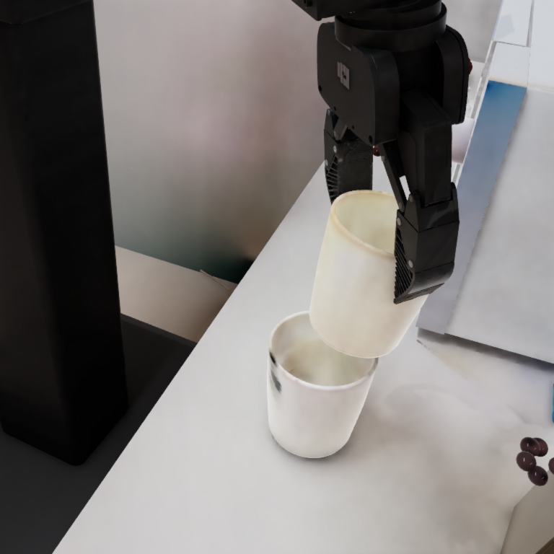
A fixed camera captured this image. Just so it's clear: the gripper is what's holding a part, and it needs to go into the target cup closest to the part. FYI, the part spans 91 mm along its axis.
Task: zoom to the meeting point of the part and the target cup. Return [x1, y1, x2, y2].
[220, 150, 470, 400]
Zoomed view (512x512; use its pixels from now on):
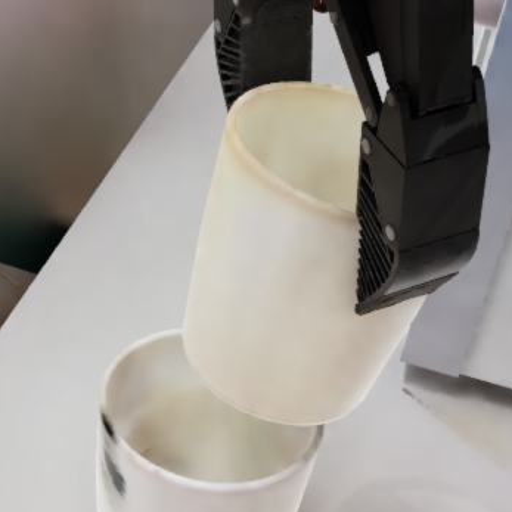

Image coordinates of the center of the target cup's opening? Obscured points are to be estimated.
(212, 401)

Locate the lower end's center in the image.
(272, 363)

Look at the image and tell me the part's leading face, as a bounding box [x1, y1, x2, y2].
[183, 304, 361, 428]

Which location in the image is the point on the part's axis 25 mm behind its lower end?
(293, 308)

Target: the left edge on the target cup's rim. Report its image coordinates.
(107, 380)

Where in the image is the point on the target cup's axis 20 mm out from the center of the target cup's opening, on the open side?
(219, 360)

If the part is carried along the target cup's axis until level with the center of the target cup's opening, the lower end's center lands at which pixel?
(264, 398)

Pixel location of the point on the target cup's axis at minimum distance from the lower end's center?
(218, 366)

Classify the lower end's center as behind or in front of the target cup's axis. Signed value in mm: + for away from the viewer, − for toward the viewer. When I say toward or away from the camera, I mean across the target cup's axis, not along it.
7

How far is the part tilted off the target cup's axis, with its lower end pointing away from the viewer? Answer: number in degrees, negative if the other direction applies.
-4

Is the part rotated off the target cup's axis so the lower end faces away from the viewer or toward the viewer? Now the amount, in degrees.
4° toward

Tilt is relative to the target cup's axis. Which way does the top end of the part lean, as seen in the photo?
Right

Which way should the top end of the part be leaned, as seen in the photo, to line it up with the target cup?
Left

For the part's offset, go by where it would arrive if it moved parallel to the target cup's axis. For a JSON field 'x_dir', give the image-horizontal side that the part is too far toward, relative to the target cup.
right

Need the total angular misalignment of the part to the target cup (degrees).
8

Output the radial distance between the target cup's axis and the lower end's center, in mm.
20
